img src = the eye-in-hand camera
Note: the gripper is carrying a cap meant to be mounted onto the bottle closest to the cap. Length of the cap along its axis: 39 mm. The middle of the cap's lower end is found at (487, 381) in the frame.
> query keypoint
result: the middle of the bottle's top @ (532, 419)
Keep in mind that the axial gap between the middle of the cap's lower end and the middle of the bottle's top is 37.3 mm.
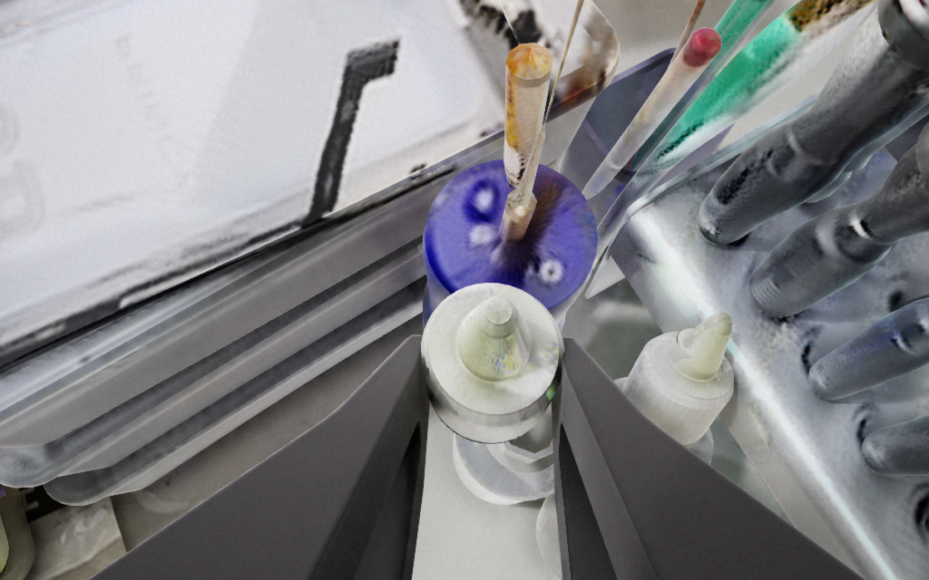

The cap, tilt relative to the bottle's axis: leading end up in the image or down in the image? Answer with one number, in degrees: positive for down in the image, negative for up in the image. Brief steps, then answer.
Leading end at (487, 381)
30 mm back along its center line: (491, 329)
If it were straight, that would be at (493, 345)
The difference has a component of 16.6 px up in the image
At about 7.03 px/mm, that's 16.6 / 7.03 = 2.4 mm
Its rear end leans asin(2.4 / 30) = 5° that way, so its leading end points down in the image
Final answer: 5

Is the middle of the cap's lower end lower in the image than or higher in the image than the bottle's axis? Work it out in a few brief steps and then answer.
Leading end at (487, 381), bottle at (532, 419)
Gap along the axis ≈ 37.3 mm
Pushed straight on, it lands at (483, 407)
Its miss has a component of 12.0 px up in the image
Scale that way ≈ 4.34 px/mm
Offset = 12.0 / 4.34 = 2.8 mm
Final answer: higher
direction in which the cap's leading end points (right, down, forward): [0.02, 0.37, 0.93]
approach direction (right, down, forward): [0.01, 0.29, 0.96]
